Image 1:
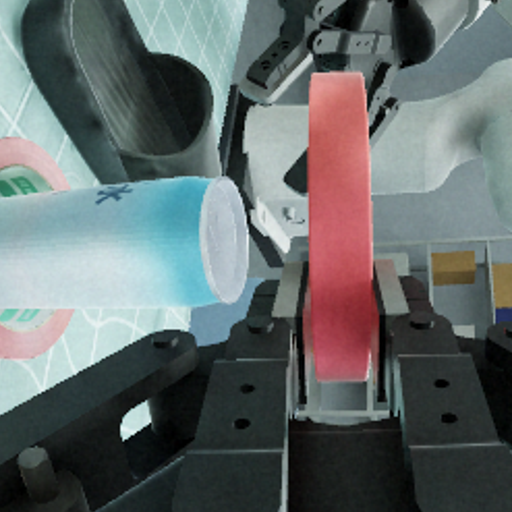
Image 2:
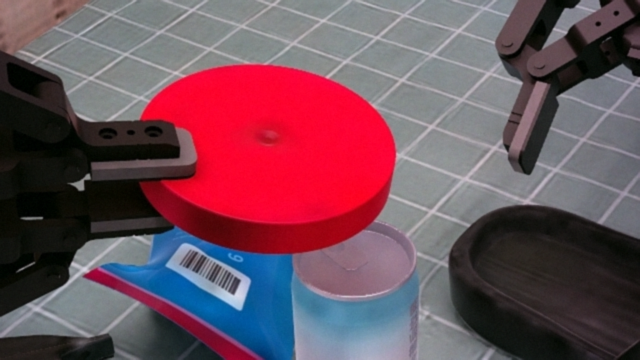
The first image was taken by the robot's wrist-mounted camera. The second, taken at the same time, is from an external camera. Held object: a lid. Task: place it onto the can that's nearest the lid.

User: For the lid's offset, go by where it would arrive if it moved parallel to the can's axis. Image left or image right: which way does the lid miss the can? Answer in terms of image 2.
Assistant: Image left

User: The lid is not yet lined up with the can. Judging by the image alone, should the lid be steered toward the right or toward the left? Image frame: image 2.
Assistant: Toward the right

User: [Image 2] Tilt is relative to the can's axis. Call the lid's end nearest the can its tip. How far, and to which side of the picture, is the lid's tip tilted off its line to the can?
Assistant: 8° to the left

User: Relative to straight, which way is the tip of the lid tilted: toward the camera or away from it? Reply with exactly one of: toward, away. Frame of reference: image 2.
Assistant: away

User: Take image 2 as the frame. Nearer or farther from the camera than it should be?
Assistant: farther

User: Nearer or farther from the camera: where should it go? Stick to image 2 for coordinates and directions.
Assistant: nearer

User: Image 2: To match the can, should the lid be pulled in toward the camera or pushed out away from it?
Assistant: Pulled in
